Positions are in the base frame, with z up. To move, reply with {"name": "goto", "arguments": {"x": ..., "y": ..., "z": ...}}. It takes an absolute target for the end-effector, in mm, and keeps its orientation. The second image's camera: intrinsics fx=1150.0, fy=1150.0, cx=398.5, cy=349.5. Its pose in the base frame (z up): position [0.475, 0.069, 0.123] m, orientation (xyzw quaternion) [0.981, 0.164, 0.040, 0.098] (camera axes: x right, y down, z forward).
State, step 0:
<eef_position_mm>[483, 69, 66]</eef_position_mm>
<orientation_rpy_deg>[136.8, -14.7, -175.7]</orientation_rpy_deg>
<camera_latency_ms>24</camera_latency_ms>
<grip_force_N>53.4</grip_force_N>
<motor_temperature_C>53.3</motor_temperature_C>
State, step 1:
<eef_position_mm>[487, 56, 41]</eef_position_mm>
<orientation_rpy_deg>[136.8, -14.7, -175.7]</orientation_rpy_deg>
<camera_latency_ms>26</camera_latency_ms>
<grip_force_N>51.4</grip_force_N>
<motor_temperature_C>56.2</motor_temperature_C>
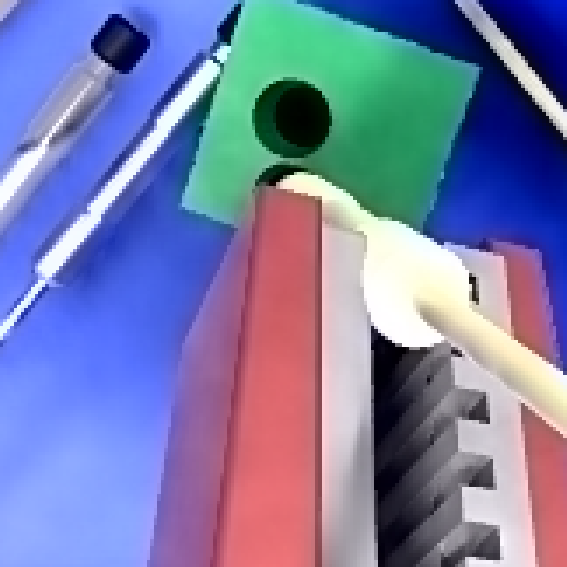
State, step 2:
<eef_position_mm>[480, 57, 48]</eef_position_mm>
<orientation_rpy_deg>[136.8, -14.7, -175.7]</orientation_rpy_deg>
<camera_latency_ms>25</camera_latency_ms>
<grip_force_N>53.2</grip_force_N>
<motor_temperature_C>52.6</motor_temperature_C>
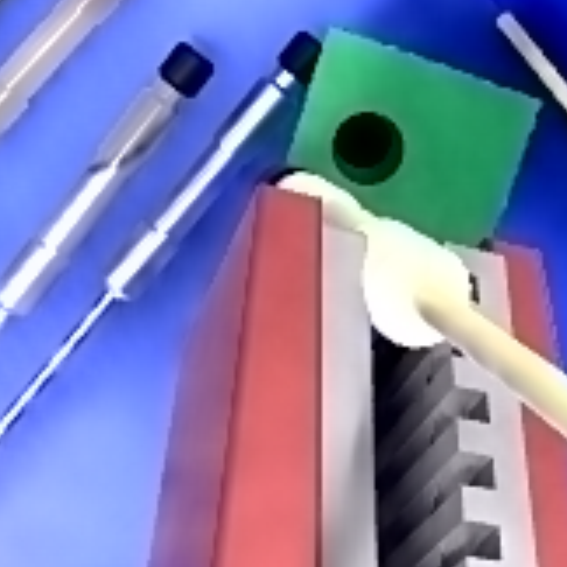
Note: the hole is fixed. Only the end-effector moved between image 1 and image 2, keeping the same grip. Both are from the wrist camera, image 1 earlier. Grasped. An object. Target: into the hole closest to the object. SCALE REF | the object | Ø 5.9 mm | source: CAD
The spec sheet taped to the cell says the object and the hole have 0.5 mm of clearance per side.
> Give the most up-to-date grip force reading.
53.2 N

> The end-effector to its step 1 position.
{"name": "goto", "arguments": {"x": 487, "y": 56, "z": 41}}
